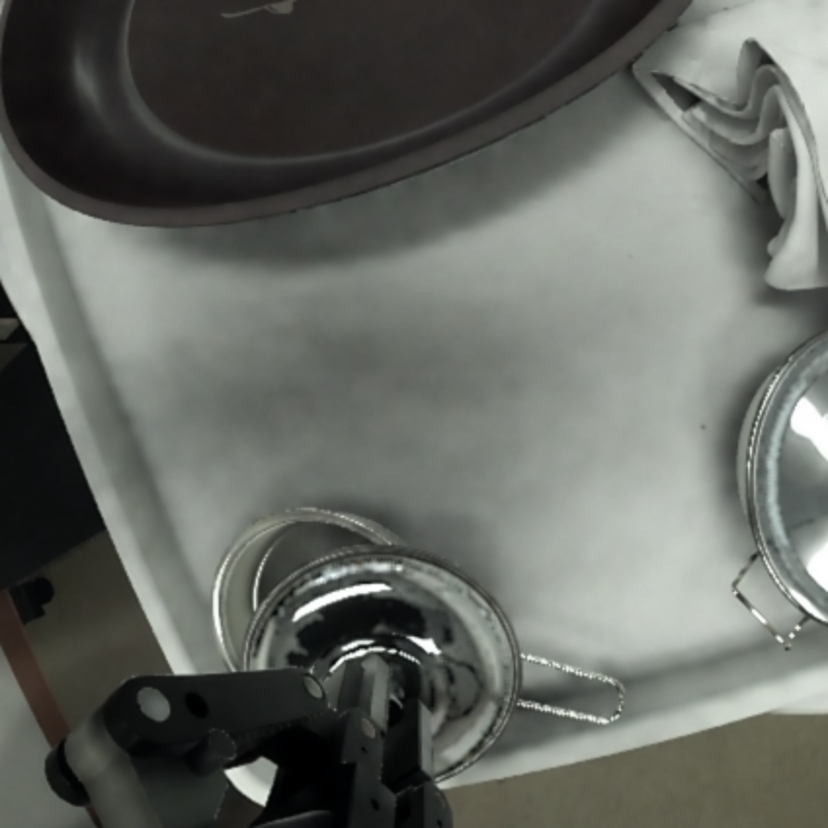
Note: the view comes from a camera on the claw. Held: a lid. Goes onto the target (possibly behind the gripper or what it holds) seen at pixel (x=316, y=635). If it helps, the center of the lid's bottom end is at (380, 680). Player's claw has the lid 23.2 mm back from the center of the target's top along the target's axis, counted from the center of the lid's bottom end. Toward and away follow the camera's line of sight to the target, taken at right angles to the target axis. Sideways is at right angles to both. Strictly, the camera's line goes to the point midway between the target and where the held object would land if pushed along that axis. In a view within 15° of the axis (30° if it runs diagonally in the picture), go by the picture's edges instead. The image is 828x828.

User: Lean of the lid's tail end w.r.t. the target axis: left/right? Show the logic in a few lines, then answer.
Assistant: Leading end at (380, 680)
10 mm back along its center line: (378, 696)
If it were straight, that would be at (370, 694)
The difference has a component of 7.2 px right
At about 3.12 px/mm, that's 7.2 / 3.12 = 2.3 mm
Its tail end leans asin(2.3 / 10) = 13° that way, so its leading end points left
So: Right

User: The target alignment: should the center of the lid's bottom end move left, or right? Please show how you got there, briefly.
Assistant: Leading end at (380, 680), target at (316, 635)
Gap along the axis ≈ 23.2 mm
Pushed straight on, it lands at (400, 652)
Its miss has a component of 74.4 px right
Scale that way ≈ 2.66 px/mm
Offset = 74.4 / 2.66 = 28.0 mm
So: Left
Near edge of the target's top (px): (392, 542)
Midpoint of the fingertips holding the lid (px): (380, 698)
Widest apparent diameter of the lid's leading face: 281 px
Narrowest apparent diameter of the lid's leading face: 244 px
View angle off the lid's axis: 30°
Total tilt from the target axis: 16°
